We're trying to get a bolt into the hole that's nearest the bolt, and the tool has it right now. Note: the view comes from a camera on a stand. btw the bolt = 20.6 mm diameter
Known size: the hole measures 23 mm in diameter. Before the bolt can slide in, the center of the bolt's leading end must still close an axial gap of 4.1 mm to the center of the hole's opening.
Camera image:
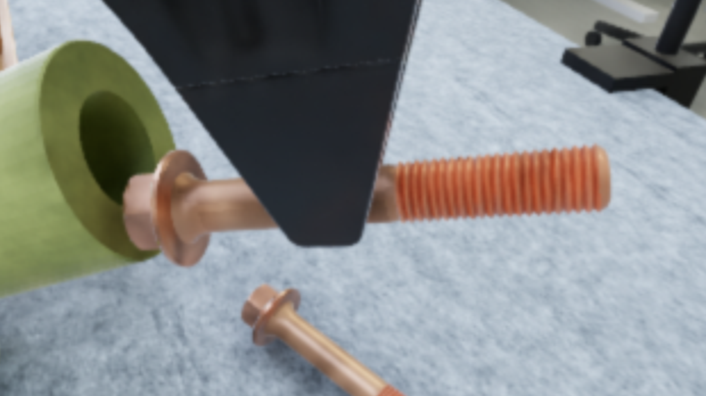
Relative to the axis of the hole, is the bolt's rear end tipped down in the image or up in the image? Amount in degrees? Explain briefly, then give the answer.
Leading end at (142, 211)
50 mm back along its center line: (428, 190)
If it were straight, that would be at (415, 129)
The difference has a component of 61.9 px down in the image
At about 6.69 px/mm, that's 61.9 / 6.69 = 9.3 mm
Its rear end leans asin(9.3 / 50) = 11° that way, so its leading end points up in the image
Answer: Down, 11°

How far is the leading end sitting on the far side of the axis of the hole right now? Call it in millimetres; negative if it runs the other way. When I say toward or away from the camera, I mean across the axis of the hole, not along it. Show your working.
Leading end at (142, 211), hole at (120, 149)
Gap along the axis ≈ 4.1 mm
Pushed straight in, it lands at (124, 216)
Its miss has a component of 18.1 px towards the camera
Scale that way ≈ 3.04 px/mm
Offset = 18.1 / 3.04 = 6.0 mm
Answer: -6.0
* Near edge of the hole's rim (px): (84, 158)
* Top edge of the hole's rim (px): (100, 90)
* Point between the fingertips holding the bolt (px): (342, 220)
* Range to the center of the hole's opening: 13.4 cm
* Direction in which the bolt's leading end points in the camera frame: [-0.91, 0.06, 0.42]
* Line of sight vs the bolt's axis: 58°
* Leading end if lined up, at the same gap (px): (137, 143)
